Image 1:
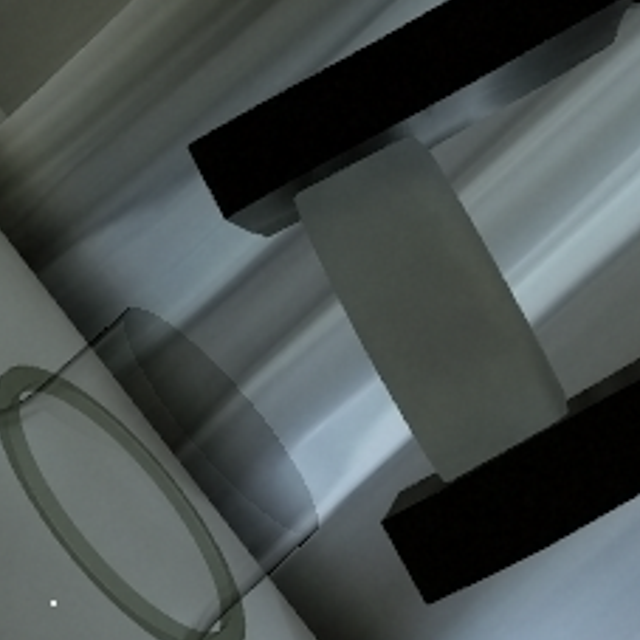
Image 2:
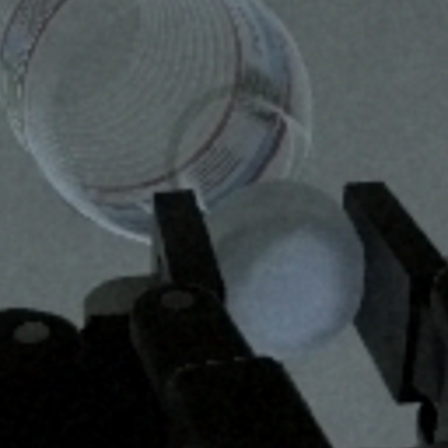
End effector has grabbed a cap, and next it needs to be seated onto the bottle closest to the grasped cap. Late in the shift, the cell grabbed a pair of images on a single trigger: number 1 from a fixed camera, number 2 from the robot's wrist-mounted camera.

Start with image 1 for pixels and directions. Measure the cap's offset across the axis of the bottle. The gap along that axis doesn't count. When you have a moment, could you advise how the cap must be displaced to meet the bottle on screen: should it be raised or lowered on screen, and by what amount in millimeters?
Raised, 3 mm
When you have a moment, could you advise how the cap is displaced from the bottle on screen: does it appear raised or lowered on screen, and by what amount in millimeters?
Lowered, 3 mm
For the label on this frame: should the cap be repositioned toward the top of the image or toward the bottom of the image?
Top
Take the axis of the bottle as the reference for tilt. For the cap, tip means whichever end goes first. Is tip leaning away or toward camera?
toward
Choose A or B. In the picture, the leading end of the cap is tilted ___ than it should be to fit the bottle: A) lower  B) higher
B
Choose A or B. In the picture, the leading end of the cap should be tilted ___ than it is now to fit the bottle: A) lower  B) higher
A
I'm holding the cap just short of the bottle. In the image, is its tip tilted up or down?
Up
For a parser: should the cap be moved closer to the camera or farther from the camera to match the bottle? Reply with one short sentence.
It should be moved closer to the camera.
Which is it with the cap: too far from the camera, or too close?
Too far from the camera, 11 mm.
